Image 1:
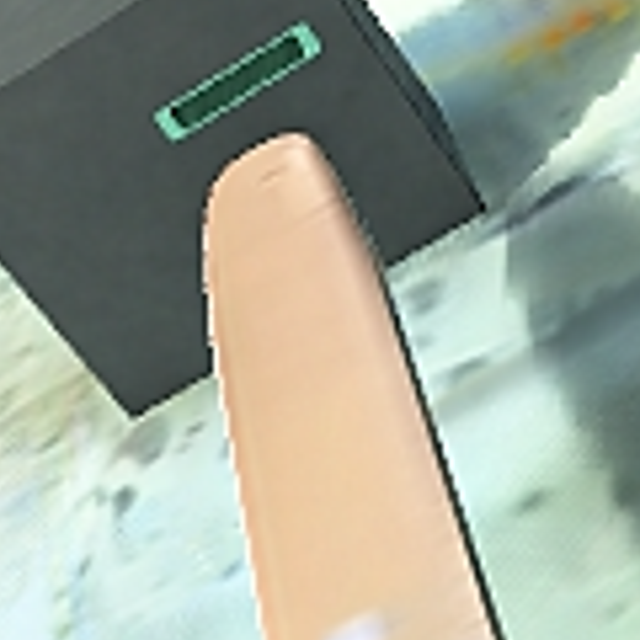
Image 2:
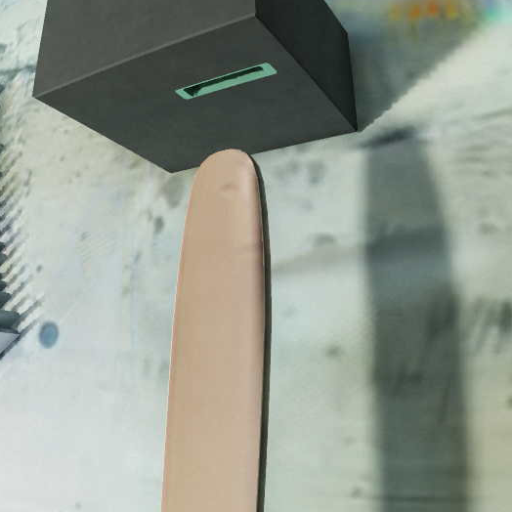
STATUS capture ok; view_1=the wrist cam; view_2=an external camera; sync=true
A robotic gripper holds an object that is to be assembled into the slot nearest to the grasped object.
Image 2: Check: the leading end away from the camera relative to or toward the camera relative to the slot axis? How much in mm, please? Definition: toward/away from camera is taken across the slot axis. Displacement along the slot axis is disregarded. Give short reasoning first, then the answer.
Image 2: leading end at (227,153), slot at (224,81)
Image 1: leading end at (260,157), slot at (238,82)
Let g be the gap along the axis, d the offset away from image 2's camera, and s the offset to the right in image 2
s ≈ 0.6 mm
In image 2 it looks 15.8 mm out along the axis: 0.86 g + 0.51 d = 15.8
In image 1 it looks 10.3 mm out along the axis: 0.48 g + 0.86 d + 0.19 s = 10.3
Solving: g = 17.0 mm, d = 2.4 mm
Final answer: away, 2.4 mm

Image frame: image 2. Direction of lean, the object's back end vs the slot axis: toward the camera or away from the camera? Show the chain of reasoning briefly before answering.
If it were straight, the object would be seen about 66° from end-on
It's seen about 63° from end-on
Its back end leans 66 - 63 = 3° toward the camera, so its leading end points away from the camera
Final answer: toward

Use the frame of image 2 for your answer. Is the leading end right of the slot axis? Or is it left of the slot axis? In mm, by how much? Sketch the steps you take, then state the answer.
Leading end at (227,153), slot at (224,81)
Gap along the axis ≈ 17.0 mm
Pushed straight in, it lands at (227,86)
Its miss has a component of 2.6 px right
Scale that way ≈ 4.35 px/mm
Offset = 2.6 / 4.35 = 0.6 mm
Final answer: right, 0.6 mm

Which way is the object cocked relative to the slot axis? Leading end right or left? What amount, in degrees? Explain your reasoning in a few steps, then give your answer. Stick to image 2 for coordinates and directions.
Leading end at (227,153)
50 mm back along its center line: (218,382)
If it were straight, that would be at (225,384)
The difference has a component of 6.7 px left
At about 5.04 px/mm, that's 6.7 / 5.04 = 1.3 mm
Its back end leans asin(1.3 / 50) = 1° that way, so its leading end points right
Final answer: right, 1°
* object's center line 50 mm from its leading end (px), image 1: (312,359)
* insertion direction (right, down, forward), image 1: [-0.09, -0.47, 0.88]
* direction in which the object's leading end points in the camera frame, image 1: [-0.06, -0.43, 0.90]
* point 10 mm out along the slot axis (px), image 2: (224,120)
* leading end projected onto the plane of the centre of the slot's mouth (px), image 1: (242,97)

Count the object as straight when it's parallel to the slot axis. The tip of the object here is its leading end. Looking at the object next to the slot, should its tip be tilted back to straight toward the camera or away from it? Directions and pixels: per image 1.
Its tip should be tilted back toward the camera.

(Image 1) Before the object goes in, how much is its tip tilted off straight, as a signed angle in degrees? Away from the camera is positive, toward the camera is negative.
+3°
